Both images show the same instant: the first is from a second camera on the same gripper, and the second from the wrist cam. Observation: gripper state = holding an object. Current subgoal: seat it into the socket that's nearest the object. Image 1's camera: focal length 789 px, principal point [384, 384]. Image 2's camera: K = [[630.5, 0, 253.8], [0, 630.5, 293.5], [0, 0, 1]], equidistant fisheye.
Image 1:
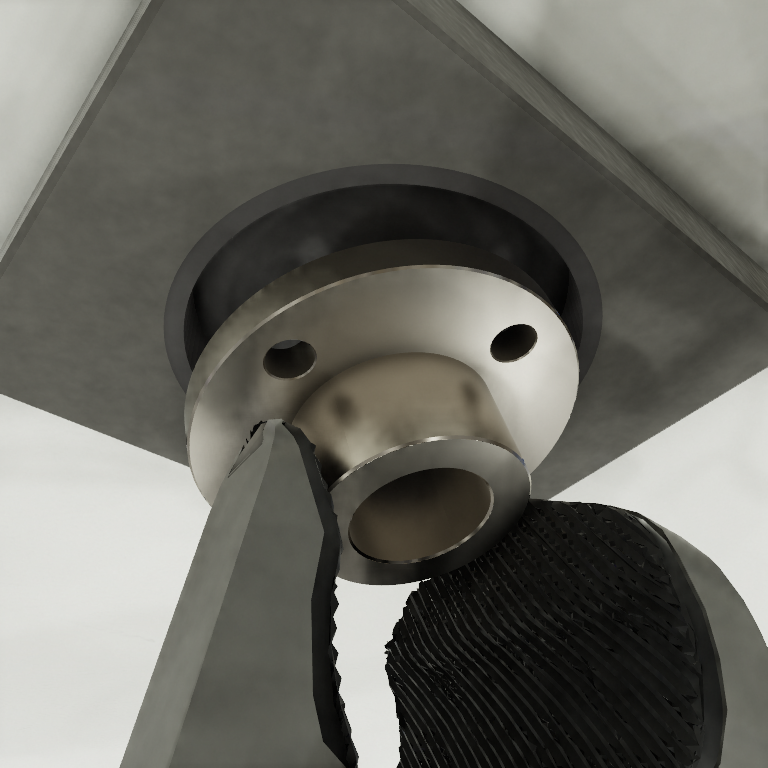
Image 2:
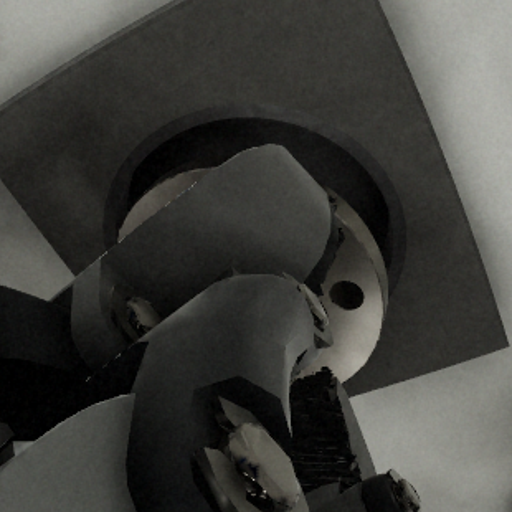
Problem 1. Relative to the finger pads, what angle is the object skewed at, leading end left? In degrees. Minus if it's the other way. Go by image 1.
5
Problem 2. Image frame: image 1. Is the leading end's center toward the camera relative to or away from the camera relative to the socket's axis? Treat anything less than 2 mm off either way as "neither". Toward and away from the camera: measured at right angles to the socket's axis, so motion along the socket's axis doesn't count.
neither
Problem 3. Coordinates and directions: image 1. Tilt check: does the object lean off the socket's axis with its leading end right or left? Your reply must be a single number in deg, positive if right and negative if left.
-12
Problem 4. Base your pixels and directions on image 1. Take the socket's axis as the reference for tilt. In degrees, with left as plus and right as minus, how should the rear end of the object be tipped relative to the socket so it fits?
+12°
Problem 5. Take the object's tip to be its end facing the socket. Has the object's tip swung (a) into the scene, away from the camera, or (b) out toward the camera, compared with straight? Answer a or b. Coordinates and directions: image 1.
a
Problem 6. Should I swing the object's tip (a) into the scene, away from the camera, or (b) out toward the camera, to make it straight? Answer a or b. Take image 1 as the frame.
b
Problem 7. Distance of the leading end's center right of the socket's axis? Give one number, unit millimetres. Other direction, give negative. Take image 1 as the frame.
-0.9
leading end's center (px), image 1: [381, 402]
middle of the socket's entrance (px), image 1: [384, 352]
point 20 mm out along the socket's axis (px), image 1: [390, 453]
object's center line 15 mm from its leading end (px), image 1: [408, 479]
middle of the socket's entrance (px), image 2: [252, 248]
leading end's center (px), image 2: [251, 280]
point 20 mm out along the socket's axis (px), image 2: [243, 305]
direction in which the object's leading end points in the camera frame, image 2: [0.29, -0.58, 0.76]
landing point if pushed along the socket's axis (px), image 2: [255, 251]
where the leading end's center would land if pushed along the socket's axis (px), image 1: [379, 350]
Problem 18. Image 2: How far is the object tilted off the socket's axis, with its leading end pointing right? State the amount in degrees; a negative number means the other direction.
12
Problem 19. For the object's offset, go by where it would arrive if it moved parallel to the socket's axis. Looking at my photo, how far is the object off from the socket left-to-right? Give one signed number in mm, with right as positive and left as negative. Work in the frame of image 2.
+0.7 mm
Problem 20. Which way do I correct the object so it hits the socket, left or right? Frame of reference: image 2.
left
